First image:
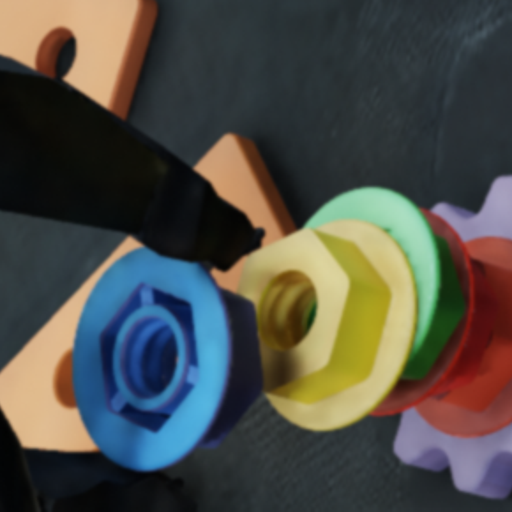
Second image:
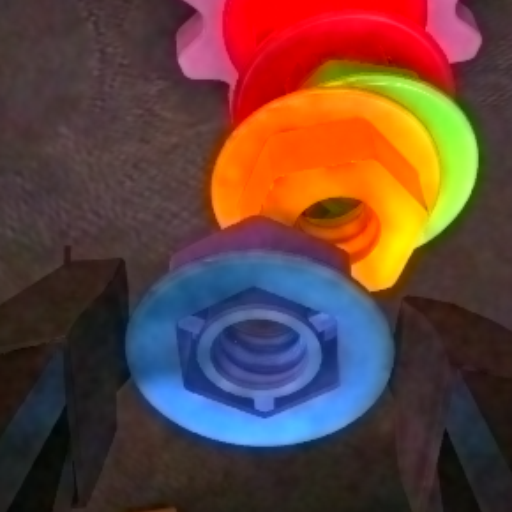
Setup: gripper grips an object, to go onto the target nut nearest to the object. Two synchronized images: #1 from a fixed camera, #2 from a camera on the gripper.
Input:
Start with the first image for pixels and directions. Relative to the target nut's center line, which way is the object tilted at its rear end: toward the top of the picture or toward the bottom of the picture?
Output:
down
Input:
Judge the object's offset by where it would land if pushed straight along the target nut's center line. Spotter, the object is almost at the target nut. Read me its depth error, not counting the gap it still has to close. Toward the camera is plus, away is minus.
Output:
-1.9 mm
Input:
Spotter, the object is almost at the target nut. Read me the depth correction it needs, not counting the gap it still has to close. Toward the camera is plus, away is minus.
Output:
+1.9 mm
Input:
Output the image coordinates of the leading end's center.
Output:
(205, 363)
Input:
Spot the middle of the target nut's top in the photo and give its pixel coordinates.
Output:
(286, 309)
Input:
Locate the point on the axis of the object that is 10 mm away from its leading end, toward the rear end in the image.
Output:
(159, 358)
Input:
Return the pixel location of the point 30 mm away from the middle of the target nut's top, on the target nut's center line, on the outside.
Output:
(152, 270)
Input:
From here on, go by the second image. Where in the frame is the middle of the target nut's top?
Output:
(336, 234)
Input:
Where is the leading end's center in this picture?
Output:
(262, 292)
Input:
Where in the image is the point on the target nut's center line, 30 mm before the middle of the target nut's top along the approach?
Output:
(366, 381)
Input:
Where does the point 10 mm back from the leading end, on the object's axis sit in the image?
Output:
(260, 343)
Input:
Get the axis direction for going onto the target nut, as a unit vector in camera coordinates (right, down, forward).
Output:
[-0.09, -0.65, 0.75]
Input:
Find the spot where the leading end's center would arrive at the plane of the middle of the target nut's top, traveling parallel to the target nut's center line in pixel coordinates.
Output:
(255, 238)
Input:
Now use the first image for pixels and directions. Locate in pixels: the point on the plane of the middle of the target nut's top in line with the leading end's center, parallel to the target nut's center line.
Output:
(258, 377)
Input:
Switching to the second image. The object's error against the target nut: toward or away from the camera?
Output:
Toward
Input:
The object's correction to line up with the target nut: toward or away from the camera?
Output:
Away
